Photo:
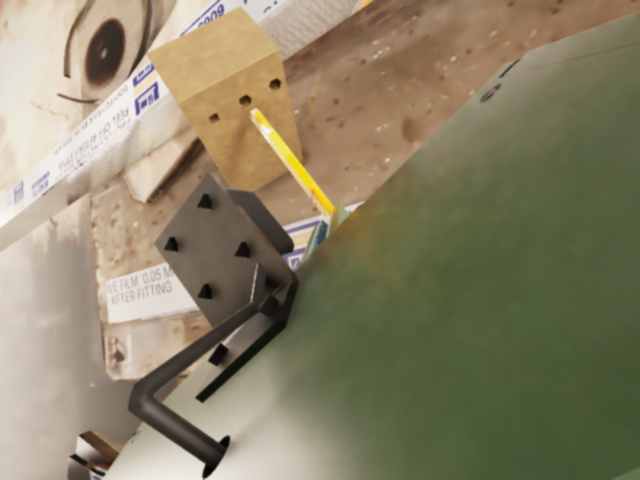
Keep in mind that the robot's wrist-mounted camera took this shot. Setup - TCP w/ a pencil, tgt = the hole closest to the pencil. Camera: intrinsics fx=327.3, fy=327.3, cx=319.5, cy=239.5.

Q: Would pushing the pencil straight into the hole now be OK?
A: No. Shift the pencil 4.3 mm closer to the camera. Then push it straight in.
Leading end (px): [254, 113]
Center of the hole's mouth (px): [245, 101]
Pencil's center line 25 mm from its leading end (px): [273, 138]
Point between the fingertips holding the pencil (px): [341, 230]
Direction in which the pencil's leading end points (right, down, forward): [-0.55, -0.76, 0.35]
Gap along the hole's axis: 8.7 mm
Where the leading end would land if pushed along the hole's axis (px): [248, 105]
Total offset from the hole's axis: 4.3 mm
